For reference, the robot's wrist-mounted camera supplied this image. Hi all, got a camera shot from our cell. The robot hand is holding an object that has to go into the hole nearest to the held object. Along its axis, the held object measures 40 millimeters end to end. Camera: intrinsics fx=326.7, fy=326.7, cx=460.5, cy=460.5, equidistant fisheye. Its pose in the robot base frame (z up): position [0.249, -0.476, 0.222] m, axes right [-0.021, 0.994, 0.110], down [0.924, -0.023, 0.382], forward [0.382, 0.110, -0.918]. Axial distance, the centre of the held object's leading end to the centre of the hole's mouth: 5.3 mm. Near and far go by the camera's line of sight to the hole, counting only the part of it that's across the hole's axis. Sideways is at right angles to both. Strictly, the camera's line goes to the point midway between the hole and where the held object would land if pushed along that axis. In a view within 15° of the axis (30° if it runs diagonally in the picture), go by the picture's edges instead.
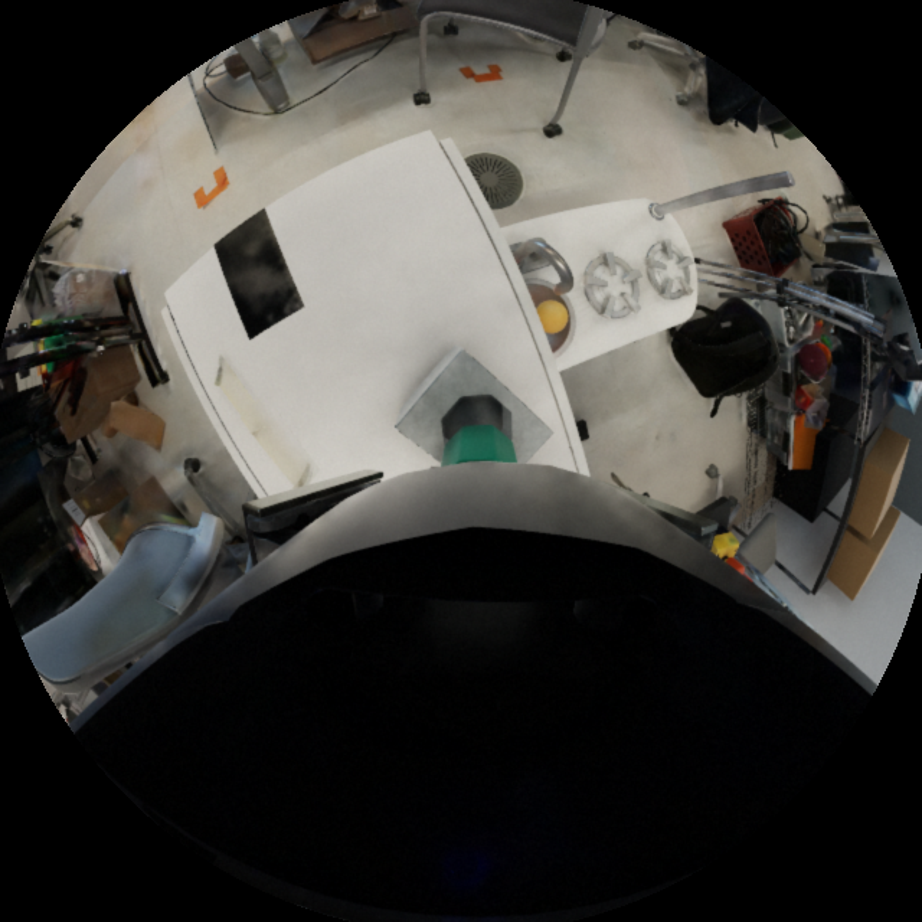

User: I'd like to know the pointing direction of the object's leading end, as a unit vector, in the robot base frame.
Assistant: [-0.10, 0.15, -0.98]
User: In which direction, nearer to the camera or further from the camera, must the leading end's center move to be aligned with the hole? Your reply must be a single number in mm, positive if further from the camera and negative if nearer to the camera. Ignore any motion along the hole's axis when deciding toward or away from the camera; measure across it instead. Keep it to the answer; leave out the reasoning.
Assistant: -13
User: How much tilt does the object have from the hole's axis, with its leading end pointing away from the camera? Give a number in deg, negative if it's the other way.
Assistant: -2
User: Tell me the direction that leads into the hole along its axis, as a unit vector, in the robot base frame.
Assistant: [0.00, 0.00, -1.00]
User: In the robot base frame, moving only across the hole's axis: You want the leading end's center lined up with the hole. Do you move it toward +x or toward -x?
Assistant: -x
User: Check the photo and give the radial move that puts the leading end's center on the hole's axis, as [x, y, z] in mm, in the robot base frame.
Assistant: [-13.7, -0.6, 0.0]
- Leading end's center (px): (479,456)
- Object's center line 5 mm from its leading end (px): (479,460)
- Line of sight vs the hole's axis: 20°
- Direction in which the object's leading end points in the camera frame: [0.04, -0.47, 0.88]
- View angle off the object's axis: 27°
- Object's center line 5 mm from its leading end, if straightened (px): (480,459)
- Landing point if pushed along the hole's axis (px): (477,452)
